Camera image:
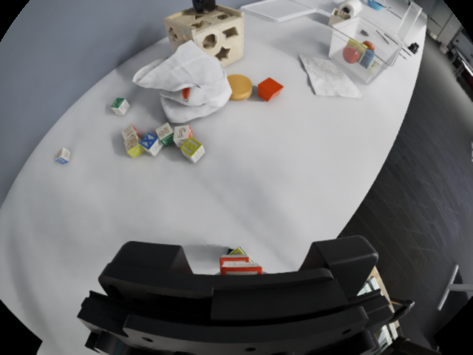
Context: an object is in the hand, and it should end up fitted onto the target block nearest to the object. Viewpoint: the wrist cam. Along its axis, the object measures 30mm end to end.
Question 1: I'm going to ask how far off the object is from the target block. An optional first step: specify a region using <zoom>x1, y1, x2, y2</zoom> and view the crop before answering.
<zoom>190, 220, 290, 320</zoom>
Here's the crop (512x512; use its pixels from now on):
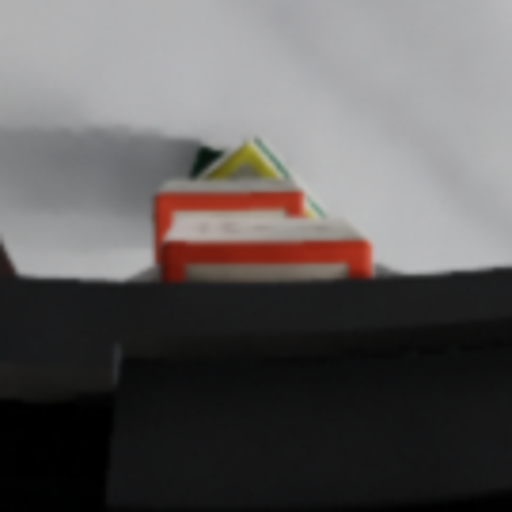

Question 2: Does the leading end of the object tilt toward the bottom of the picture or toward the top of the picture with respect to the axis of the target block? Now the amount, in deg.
Can't tell exactly from this view: probably between 30° up and 5° down. A closer look or another angle would help.

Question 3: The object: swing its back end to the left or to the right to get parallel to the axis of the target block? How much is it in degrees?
Unclear from this view: somewhere between 18° left and 16° right. A closer look or another angle would help.

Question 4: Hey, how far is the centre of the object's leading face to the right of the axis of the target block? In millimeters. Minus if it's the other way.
5.7

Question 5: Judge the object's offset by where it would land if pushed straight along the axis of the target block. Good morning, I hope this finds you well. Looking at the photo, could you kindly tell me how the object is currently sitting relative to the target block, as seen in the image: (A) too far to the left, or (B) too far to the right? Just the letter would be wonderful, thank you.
B

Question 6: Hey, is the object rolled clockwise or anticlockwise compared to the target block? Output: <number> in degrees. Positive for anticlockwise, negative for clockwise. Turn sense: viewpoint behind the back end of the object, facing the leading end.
-1

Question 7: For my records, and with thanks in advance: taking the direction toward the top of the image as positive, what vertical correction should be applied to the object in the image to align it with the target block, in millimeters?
+1.7 mm

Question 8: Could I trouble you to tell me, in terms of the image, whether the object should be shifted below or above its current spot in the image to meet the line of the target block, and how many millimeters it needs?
Above, 1.7 mm

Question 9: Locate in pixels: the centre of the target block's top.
[230, 264]

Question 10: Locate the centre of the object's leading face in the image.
[261, 300]

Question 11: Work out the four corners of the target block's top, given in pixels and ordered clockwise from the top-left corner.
[152, 191], [307, 190], [308, 334], [154, 335]

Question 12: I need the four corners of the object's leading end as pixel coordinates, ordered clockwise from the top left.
[173, 216], [349, 215], [348, 377], [173, 379]

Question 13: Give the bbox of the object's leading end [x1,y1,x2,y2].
[173, 215, 349, 379]

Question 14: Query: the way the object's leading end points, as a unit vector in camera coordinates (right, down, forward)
[0.00, 0.32, 0.95]

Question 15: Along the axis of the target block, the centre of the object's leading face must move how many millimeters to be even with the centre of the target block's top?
Can't tell exactly when looking along the axis: roughly 18 to 39 mm. A look from the side would help.

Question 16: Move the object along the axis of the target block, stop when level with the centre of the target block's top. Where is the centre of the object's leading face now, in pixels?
[259, 272]
